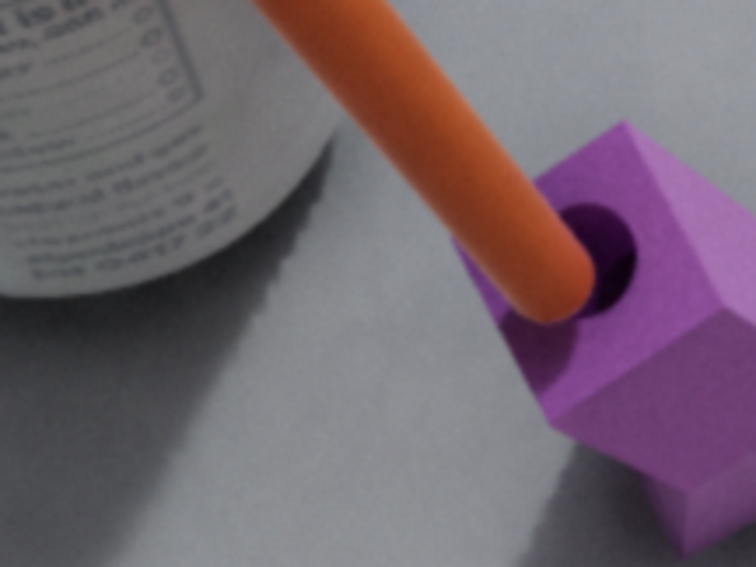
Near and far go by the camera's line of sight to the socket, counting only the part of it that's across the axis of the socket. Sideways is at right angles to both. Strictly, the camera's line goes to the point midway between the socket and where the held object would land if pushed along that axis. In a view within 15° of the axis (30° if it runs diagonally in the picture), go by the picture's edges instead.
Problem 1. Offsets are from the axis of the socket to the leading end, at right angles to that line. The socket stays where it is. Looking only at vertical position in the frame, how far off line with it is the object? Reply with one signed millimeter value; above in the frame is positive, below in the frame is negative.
-3.0 mm
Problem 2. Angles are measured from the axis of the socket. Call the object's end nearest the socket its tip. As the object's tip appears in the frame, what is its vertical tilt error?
Tip tilted down
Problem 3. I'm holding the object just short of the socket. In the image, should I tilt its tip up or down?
Up
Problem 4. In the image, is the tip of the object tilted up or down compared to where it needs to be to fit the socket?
down
